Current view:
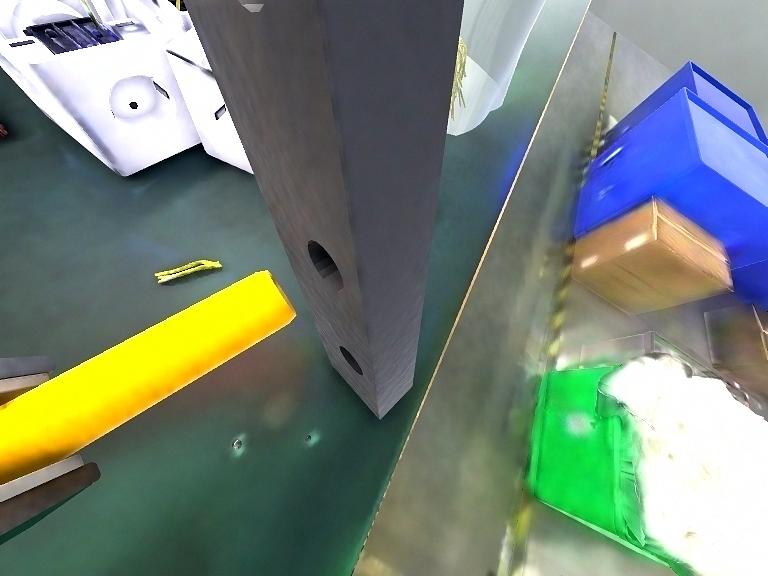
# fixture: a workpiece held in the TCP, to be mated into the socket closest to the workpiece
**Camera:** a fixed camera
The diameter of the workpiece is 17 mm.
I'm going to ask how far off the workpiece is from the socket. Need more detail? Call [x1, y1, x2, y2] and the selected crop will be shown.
[40, 130, 460, 550]
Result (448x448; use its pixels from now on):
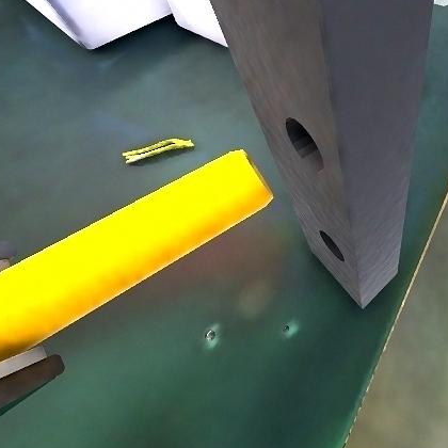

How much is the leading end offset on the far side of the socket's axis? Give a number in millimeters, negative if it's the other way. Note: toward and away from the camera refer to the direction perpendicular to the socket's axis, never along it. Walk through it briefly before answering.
Leading end at (258, 173), socket at (304, 146)
Gap along the axis ≈ 14.4 mm
Pushed straight in, it lands at (302, 148)
Its miss has a component of 2.6 px away from the camera
Scale that way ≈ 1.08 px/mm
Offset = 2.6 / 1.08 = 2.4 mm
Final answer: 2.4

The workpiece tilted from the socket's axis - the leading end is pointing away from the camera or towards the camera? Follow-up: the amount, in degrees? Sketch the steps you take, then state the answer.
Leading end at (258, 173)
50 mm back along its center line: (51, 290)
If it were straight, that would be at (19, 315)
The difference has a component of 33.6 px away from the camera
At about 3.3 px/mm, that's 33.6 / 3.3 = 10.2 mm
Its back end leans asin(10.2 / 50) = 12° that way, so its leading end points towards the camera
Final answer: 12° towards

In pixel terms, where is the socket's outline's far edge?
(296, 151)

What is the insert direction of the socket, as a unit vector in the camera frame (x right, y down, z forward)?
[0.72, -0.53, 0.45]

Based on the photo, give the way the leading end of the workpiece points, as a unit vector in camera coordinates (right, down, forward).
[0.82, -0.51, 0.27]

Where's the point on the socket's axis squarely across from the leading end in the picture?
(259, 172)
